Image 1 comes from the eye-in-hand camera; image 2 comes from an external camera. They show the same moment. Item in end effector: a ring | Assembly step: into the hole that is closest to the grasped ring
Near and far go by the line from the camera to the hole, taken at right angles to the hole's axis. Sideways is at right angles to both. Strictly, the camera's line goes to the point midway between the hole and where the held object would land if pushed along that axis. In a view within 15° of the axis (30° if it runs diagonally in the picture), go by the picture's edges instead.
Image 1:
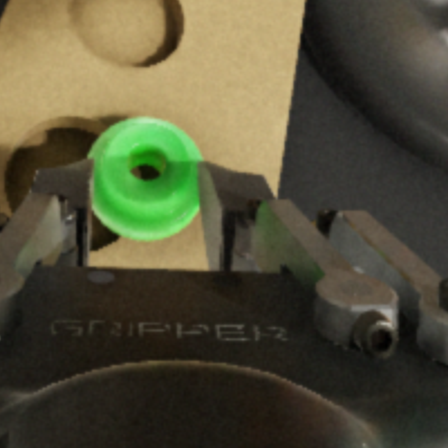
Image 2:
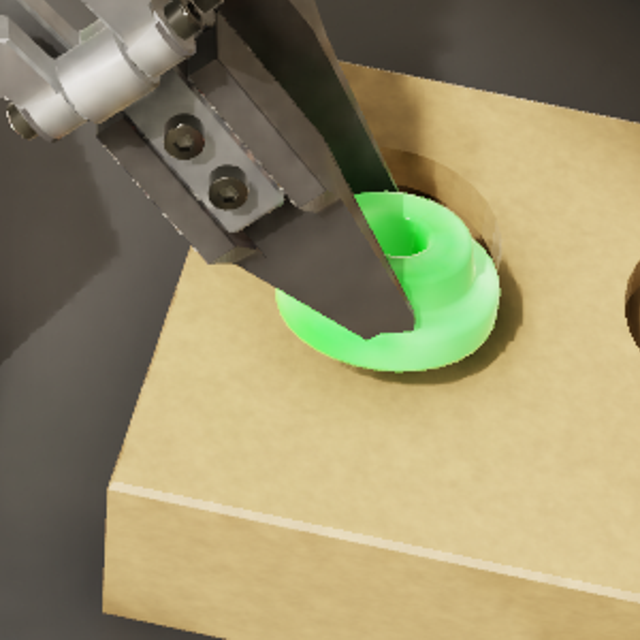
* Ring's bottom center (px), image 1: (144,181)
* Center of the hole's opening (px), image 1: (74,181)
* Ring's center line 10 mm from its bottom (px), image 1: (145,166)
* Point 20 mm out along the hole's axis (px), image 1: (88,153)
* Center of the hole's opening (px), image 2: (377,237)
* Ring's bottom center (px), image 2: (385,305)
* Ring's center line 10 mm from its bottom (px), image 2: (393,250)
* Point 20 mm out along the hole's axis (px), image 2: (388,146)
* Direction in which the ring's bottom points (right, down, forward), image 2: [-0.14, 0.83, 0.54]
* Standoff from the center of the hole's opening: 5.4 mm
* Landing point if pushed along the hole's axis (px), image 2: (382,329)
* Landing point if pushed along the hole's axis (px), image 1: (139,188)
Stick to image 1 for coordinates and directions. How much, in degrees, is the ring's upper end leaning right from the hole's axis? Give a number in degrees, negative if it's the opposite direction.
-12
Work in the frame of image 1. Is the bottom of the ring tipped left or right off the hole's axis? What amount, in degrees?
12° right
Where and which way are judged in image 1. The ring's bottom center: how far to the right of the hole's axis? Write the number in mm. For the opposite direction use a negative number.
16.5
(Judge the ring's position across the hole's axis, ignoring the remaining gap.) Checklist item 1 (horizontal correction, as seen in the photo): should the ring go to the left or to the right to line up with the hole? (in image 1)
Left
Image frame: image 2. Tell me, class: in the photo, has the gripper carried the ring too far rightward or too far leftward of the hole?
It has carried it too far rightward.
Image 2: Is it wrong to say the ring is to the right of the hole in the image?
No
